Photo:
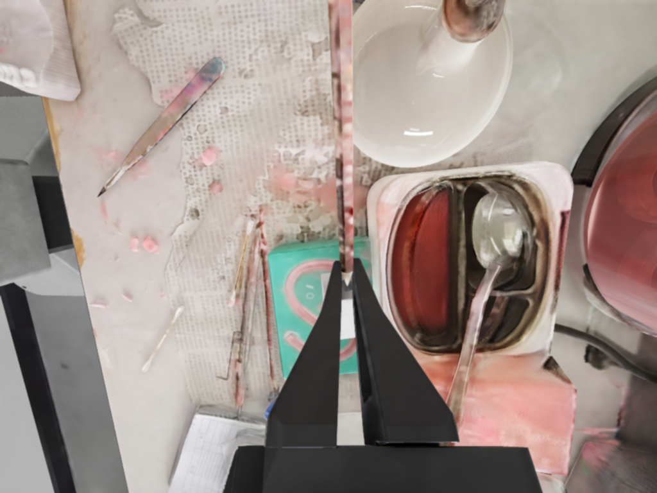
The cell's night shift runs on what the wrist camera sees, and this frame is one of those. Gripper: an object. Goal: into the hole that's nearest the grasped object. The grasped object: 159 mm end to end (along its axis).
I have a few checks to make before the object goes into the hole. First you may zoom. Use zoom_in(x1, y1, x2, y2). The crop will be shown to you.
zoom_in(290, 240, 390, 340)
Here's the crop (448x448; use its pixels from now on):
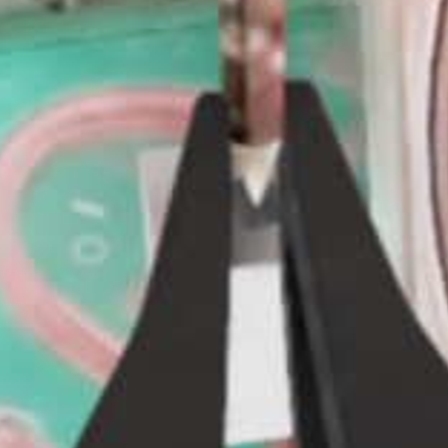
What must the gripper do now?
Swing the object's tail end 5.5° towards the camera, pivoting on its leading end. Move the object 6.3 mm away from the camera. Then guide it straight in.
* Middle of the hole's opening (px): [253, 202]
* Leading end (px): [256, 203]
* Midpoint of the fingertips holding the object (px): [252, 113]
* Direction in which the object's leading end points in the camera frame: [0.06, 0.81, 0.59]
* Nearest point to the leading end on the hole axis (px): [254, 163]
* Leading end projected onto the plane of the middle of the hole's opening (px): [256, 242]
